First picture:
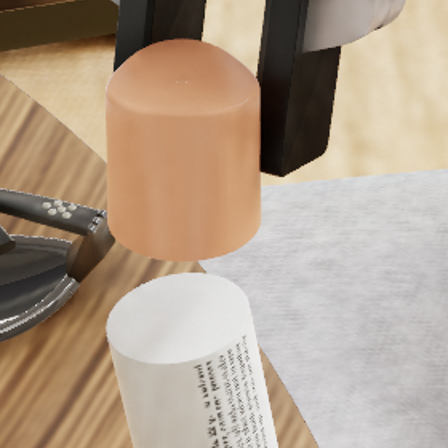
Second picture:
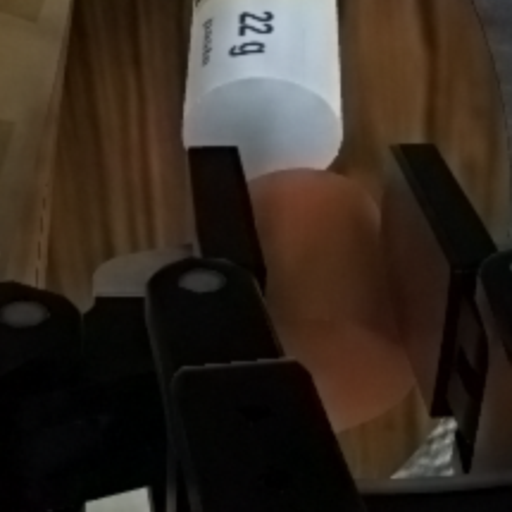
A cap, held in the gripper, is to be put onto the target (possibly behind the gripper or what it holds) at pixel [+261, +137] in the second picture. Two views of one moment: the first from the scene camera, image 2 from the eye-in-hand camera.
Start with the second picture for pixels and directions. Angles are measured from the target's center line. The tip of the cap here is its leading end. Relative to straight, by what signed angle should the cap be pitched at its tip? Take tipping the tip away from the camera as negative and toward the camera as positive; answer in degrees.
+6°

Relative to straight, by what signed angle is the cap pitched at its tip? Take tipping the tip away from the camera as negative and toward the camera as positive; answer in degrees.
-6°
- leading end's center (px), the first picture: (184, 219)
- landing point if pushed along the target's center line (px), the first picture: (205, 317)
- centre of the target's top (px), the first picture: (177, 317)

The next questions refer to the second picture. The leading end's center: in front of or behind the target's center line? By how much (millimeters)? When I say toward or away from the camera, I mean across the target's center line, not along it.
in front, 1.1 mm

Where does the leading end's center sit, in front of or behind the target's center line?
in front
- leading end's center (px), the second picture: (292, 236)
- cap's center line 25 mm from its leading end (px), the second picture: (312, 358)
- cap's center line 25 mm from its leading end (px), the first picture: (182, 100)
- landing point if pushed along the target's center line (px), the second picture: (293, 133)

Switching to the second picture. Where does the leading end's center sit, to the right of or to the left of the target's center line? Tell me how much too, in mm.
right, 5.3 mm

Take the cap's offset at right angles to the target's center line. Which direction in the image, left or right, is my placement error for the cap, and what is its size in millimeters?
Right, 5.3 mm
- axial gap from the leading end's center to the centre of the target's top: 22.6 mm
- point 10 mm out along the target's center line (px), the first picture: (167, 274)
